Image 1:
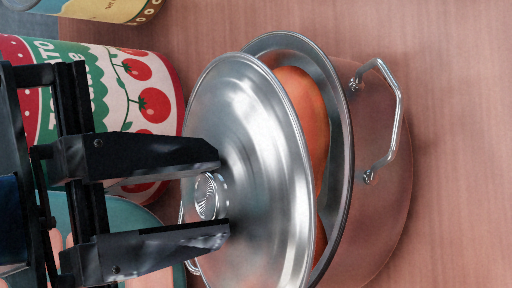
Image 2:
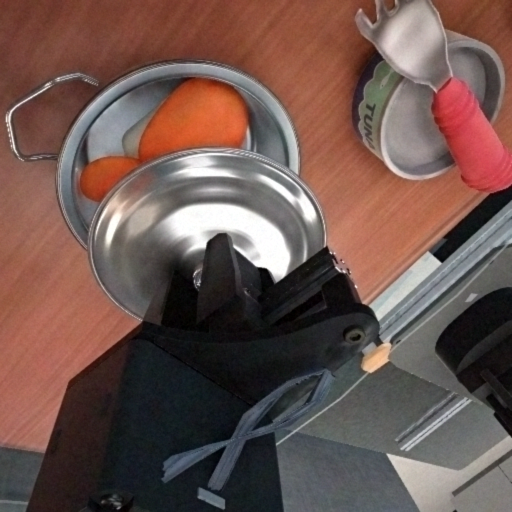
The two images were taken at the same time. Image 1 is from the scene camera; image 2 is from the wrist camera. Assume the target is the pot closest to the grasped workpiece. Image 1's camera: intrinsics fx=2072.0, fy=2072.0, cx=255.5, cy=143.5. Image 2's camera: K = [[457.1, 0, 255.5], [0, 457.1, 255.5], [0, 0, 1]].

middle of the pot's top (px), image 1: [267, 171]
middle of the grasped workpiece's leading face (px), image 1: [250, 192]
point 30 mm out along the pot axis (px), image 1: [194, 165]
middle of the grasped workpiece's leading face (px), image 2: [211, 251]
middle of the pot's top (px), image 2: [189, 187]
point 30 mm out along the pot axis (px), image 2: [207, 228]
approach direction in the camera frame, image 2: [-0.33, -0.60, 0.73]
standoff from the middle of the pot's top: 19 mm
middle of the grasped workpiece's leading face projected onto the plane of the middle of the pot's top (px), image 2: [200, 226]
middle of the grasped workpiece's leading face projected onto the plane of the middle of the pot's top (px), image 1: [296, 195]

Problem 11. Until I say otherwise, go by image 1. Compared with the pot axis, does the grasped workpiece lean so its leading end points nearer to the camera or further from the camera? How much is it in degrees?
5° nearer

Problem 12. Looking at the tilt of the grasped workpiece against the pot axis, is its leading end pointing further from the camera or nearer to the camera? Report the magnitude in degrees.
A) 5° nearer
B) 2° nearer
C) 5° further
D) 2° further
A

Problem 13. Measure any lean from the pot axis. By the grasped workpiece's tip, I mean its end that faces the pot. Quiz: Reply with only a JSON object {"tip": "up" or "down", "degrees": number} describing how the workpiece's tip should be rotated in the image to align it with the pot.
{"tip": "down", "degrees": 10}

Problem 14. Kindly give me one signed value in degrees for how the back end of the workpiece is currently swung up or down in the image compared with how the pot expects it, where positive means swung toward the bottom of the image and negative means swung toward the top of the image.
+10°

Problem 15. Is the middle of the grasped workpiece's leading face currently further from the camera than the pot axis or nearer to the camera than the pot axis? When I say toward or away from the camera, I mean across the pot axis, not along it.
nearer
